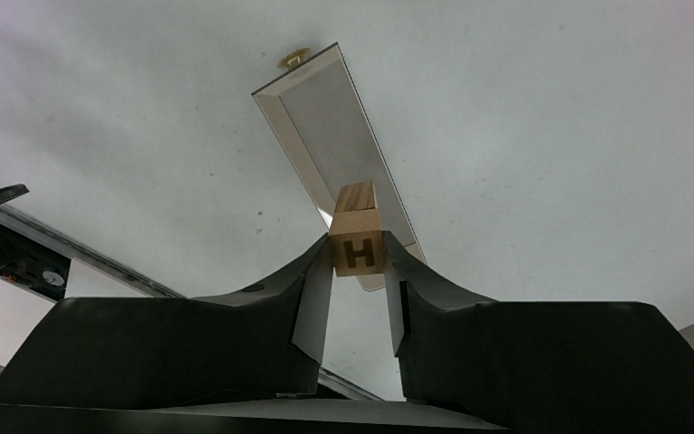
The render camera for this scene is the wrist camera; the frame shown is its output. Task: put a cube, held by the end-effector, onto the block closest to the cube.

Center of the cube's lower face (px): (358, 230)
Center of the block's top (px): (358, 229)
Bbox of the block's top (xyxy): [332, 206, 382, 249]
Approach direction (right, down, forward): [0.07, -0.44, 0.89]
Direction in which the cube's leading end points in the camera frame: [0.06, -0.43, 0.90]
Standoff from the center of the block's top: 4 mm
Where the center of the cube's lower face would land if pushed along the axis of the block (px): (358, 227)
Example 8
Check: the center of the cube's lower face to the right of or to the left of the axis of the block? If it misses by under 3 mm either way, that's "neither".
neither
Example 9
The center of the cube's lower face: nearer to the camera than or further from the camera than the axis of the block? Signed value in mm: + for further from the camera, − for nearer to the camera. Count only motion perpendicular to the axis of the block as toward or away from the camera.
-2
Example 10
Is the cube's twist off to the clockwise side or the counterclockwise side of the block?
clockwise
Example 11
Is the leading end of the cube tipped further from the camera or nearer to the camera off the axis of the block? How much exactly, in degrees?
Further, 1 deg
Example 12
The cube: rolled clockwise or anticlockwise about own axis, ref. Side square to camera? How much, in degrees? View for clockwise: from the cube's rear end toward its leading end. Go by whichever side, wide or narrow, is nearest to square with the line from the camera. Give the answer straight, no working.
Anticlockwise, 10 deg
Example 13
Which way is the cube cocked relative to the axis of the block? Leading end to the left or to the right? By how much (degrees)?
0 deg
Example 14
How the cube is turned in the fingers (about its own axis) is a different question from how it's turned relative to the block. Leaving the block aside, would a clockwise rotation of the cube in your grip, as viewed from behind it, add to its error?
No
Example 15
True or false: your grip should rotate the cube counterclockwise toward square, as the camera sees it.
False
